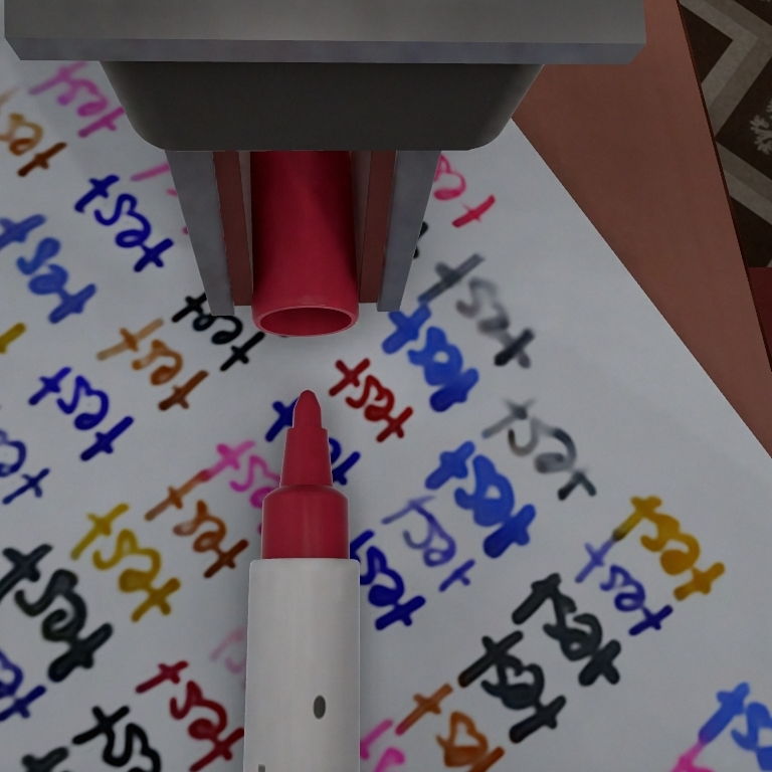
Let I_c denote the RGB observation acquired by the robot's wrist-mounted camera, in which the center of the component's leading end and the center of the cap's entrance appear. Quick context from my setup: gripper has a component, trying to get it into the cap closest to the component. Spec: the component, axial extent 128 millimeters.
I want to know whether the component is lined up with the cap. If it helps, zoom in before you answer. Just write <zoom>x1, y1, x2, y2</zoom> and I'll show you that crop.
<zoom>140, 180, 520, 560</zoom>
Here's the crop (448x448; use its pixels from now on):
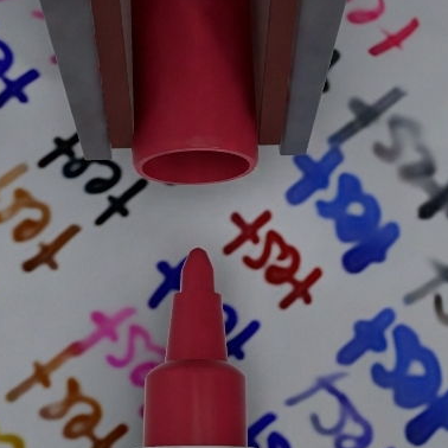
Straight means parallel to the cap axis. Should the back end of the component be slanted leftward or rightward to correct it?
It should be slanted rightward.
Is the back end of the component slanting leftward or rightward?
It slants leftward.
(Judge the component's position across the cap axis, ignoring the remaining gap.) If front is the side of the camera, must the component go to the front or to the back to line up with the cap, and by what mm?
To the front, 7.6 mm.
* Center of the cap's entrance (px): x=196, y=167
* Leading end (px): x=198, y=246
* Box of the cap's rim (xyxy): [141, 150, 249, 183]
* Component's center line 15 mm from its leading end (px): x=196, y=357
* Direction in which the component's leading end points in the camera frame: [-0.01, -0.97, 0.24]
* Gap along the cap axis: 8.7 mm
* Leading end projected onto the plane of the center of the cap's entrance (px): x=195, y=184
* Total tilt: 3°
